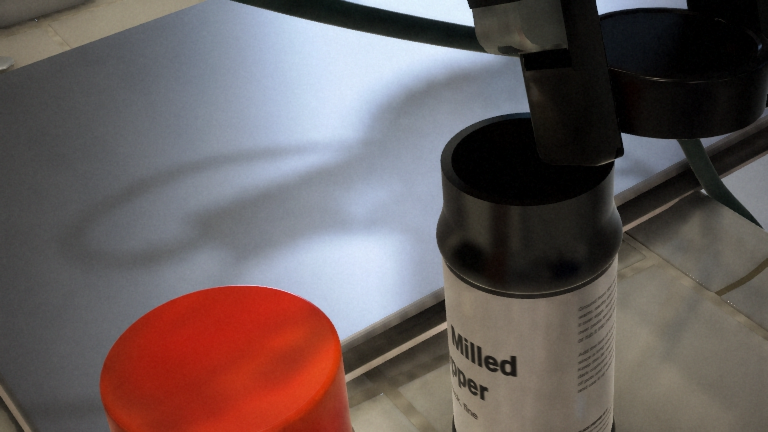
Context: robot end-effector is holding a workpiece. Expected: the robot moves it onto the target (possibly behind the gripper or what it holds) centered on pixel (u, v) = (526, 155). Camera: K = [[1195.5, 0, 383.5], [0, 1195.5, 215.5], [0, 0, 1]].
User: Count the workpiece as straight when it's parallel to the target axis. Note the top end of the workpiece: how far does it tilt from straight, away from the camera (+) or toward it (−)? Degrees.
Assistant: 6°

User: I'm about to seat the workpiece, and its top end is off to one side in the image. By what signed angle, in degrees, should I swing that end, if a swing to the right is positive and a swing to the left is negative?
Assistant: -2°

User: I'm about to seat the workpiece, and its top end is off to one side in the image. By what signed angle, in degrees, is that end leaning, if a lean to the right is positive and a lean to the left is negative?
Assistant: 2°

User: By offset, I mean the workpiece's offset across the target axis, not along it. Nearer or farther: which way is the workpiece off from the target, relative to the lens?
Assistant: Farther

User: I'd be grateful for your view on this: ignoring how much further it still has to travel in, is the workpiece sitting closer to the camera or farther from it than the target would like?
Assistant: farther

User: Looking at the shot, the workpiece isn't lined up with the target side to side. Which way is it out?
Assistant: Right

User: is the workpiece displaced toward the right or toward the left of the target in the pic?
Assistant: toward the right
